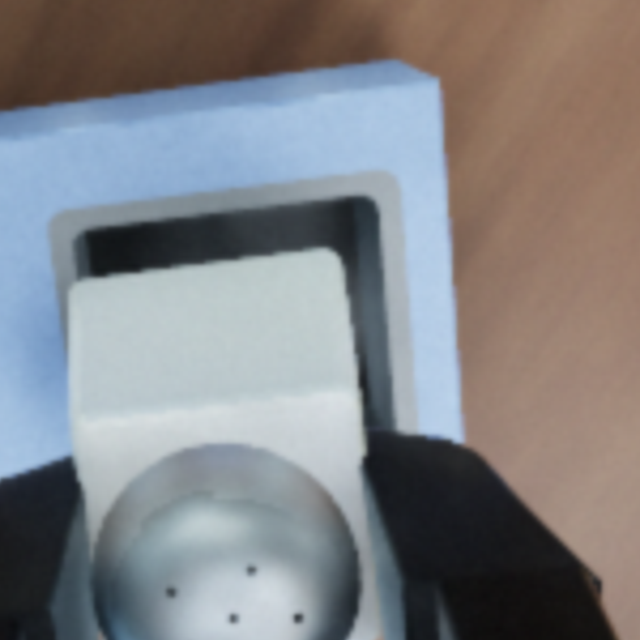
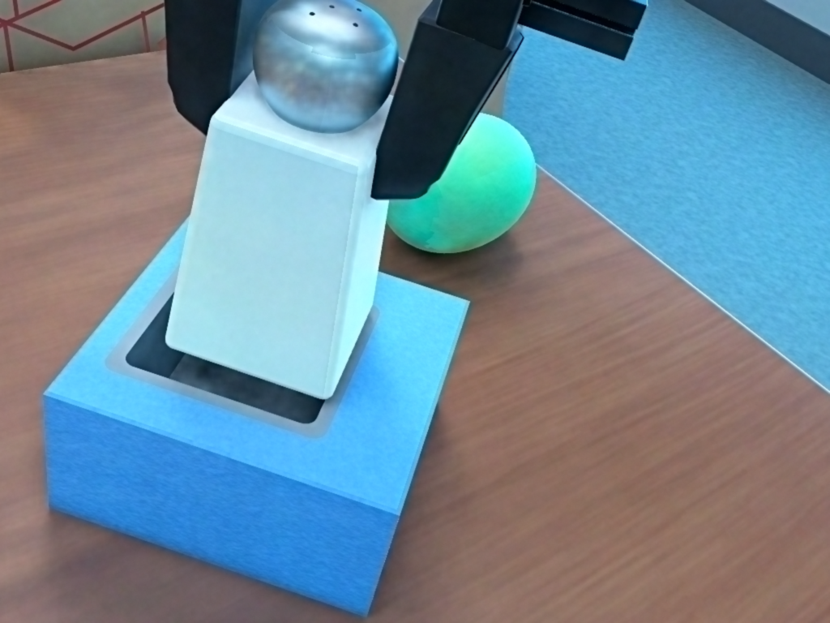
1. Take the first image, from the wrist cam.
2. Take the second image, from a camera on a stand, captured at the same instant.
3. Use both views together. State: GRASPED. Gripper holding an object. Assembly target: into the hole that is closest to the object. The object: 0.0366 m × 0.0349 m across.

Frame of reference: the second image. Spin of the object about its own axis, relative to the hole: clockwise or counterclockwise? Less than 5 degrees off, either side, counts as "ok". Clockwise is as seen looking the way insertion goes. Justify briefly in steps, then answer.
Across its leading end, its midline runs from (195, 298) to (352, 351)
Matched to the hole, that would run from (195, 297) to (352, 351)
So it's rolled about 1° counterclockwise
So: ok

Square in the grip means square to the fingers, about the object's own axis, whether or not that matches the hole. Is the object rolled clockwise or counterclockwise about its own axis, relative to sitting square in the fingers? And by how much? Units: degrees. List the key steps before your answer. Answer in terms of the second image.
Across its leading end, its midline runs from (195, 298) to (352, 351)
Square in the fingers, that would run from (195, 297) to (352, 351)
So it's rolled about 1° counterclockwise
So: 1 degree counterclockwise

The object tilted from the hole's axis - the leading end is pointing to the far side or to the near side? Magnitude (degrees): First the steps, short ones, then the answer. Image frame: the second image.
Leading end at (273, 324)
50 mm back along its center line: (308, 129)
If it were straight, that would be at (305, 126)
The difference has a component of 2.1 px to the near side
At about 2.73 px/mm, that's 2.1 / 2.73 = 0.8 mm
Its rear end leans asin(0.8 / 50) = 1° that way, so its leading end points to the far side
So: 1 degree to the far side

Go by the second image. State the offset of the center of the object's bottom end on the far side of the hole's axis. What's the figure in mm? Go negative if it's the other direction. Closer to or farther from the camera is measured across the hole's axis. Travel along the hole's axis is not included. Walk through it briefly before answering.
The second image: leading end at (273, 324), hole at (252, 335)
The first image: leading end at (217, 385), hole at (238, 353)
Let g be the gap along the axis, d the offset away from the second image's camera, and s the offset to the right in the second image
s ≈ 4.3 mm
In the second image it looks 2.9 mm out along the axis: 0.74 g + 0.68 d - 0.01 s = 2.9
In the first image it looks 3.8 mm out along the axis: 0.27 g + 0.95 d + 0.16 s = 3.8
Solving: g = 1.3 mm, d = 2.9 mm
So: 2.9

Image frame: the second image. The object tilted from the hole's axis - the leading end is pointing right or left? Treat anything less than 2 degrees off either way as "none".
none

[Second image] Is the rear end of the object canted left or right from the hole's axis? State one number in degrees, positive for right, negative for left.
1

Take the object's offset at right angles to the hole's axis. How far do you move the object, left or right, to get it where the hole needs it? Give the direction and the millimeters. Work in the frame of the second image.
4.3 mm left
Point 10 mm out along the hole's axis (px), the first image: (242, 373)
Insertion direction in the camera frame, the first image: [0.04, -0.29, 0.96]
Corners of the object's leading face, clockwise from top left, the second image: (225, 254), (373, 303), (329, 405), (161, 347)
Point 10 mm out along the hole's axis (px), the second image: (257, 300)
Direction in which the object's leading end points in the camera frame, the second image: [-0.22, 0.73, 0.64]
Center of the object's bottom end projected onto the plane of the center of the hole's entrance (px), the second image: (273, 328)
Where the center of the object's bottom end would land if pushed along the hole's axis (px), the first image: (217, 383)

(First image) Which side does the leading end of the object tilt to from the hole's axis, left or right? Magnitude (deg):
1 degree right

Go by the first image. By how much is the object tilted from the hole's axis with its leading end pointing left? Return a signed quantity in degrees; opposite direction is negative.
-1

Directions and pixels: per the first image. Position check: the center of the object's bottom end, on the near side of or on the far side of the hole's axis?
Far side

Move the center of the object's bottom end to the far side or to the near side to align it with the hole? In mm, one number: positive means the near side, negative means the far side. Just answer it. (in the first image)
3.7
